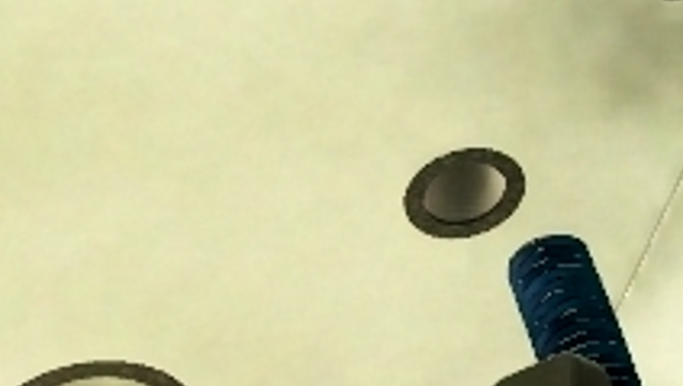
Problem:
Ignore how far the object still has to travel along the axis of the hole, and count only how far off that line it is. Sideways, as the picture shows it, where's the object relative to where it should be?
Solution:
Too far right

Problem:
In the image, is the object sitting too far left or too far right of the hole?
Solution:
Right

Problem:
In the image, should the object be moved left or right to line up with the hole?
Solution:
Left

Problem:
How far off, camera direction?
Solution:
4 mm too close to the camera.

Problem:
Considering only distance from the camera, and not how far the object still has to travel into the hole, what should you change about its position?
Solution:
Move it farther from the camera
